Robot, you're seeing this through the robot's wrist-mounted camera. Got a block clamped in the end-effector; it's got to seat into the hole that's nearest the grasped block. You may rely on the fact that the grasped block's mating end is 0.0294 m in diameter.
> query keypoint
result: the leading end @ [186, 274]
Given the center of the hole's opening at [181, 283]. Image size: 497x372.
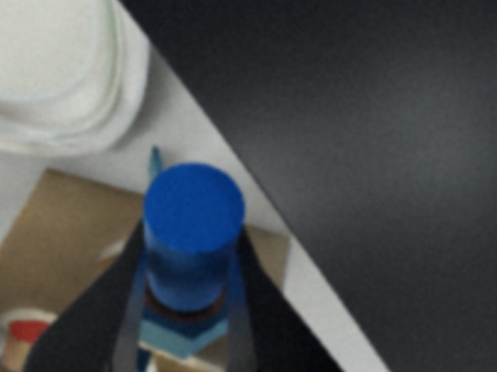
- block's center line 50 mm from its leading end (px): [193, 220]
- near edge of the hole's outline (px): [170, 314]
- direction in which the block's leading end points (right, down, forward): [-0.06, 0.38, 0.92]
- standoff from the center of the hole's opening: 9 mm
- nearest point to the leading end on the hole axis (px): [186, 270]
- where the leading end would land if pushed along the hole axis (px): [182, 287]
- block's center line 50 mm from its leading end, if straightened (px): [219, 185]
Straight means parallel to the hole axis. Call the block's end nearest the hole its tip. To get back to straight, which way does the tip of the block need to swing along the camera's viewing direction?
Toward the camera
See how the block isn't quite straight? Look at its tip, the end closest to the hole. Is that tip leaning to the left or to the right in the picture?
Right
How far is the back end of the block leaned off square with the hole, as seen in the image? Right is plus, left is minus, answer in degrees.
-5°
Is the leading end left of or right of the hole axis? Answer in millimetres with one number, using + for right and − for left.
1
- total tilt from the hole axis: 19°
